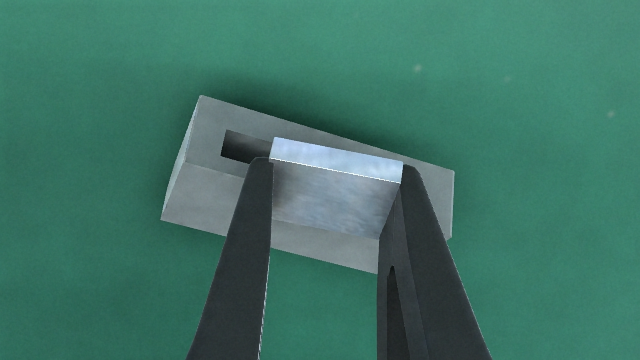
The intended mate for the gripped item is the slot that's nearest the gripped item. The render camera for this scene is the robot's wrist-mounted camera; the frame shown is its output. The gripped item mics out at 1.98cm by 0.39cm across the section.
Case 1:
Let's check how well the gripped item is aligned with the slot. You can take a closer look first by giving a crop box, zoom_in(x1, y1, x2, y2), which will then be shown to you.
zoom_in(150, 50, 440, 340)
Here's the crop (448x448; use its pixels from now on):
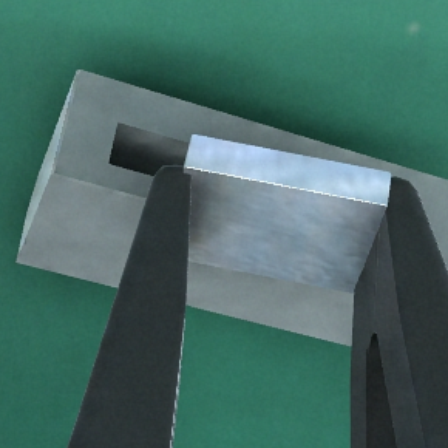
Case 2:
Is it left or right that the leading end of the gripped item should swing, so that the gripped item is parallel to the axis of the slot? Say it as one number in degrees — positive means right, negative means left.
-14
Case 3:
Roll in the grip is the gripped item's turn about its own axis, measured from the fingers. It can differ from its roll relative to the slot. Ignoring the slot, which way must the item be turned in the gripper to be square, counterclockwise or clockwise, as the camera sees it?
It must be turned counterclockwise in the gripper.
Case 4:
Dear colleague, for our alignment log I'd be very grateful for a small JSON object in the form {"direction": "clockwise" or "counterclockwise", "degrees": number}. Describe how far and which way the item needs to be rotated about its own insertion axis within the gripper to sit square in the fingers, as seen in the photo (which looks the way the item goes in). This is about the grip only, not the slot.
{"direction": "counterclockwise", "degrees": 9}
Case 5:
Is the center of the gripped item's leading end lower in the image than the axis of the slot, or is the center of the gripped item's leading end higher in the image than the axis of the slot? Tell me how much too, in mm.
Lower, 12.8 mm
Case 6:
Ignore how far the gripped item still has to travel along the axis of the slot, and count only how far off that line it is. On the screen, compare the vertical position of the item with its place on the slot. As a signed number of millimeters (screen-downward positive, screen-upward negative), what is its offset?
+12.8 mm
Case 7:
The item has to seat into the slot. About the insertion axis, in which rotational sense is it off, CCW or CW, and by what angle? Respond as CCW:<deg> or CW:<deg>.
CW:3
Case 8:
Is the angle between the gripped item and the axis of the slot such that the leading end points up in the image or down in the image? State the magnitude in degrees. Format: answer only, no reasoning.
Down, 5°
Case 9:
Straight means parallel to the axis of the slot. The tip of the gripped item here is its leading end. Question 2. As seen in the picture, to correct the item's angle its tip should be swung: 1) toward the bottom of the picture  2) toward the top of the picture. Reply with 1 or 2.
2
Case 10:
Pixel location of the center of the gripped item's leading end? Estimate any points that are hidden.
(269,261)
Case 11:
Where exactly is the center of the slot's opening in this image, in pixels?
(200,167)
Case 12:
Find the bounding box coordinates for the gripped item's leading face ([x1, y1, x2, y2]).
[178, 229, 357, 293]
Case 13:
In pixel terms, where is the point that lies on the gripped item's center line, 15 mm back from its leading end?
(283,194)
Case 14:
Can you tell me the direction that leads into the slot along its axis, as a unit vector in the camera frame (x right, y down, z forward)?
[-0.34, 0.39, 0.86]
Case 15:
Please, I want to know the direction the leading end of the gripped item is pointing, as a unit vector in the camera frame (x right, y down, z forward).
[-0.09, 0.50, 0.86]
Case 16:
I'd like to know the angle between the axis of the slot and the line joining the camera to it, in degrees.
30°
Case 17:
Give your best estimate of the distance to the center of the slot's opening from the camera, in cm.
12.6 cm
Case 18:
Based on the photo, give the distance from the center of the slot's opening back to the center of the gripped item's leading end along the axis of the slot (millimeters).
4.8 mm
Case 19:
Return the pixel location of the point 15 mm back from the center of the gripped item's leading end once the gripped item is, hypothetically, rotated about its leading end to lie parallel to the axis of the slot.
(320,210)
